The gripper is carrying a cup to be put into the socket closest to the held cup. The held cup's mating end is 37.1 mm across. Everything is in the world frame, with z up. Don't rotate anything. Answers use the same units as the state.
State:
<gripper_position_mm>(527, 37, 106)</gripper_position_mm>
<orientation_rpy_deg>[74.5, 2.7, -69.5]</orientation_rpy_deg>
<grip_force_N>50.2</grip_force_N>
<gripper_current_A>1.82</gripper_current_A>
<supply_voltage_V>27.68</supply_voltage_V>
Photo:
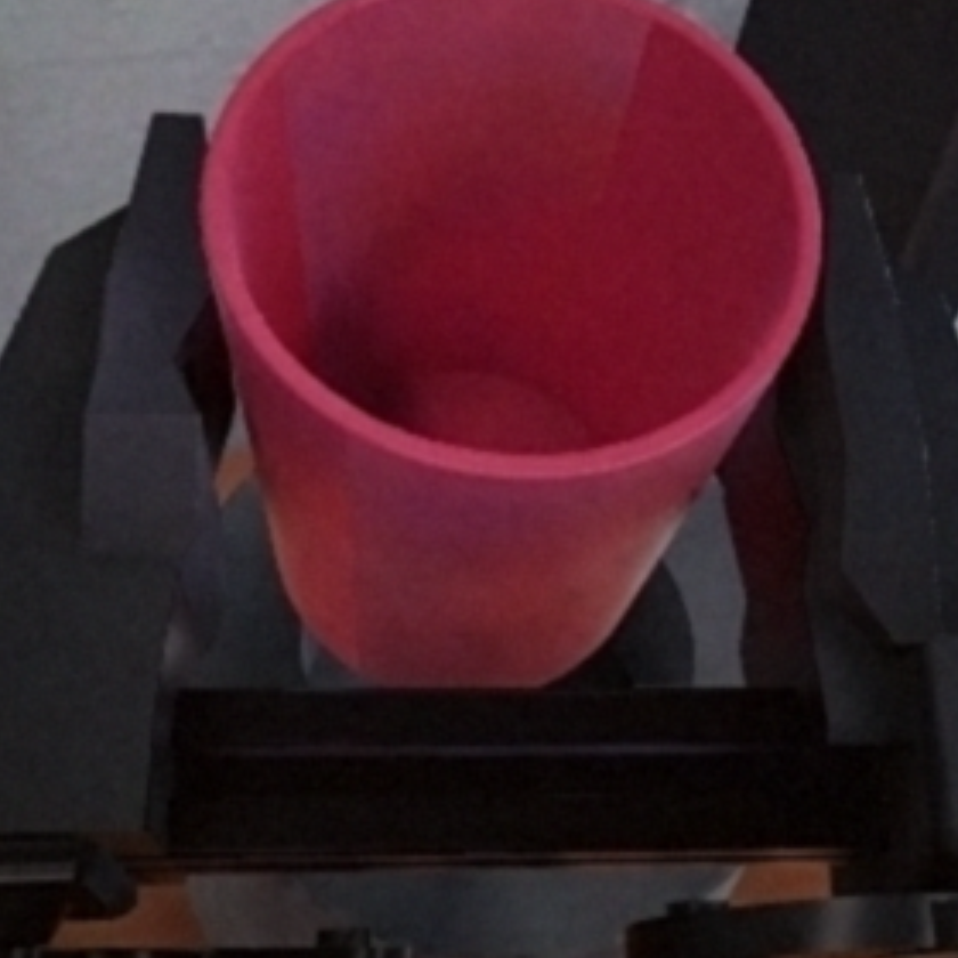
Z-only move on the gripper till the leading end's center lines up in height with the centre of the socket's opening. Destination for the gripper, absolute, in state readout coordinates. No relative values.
(527, 37, 81)

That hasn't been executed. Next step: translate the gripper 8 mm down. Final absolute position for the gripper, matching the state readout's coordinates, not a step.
(527, 37, 98)

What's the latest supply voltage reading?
27.68 V
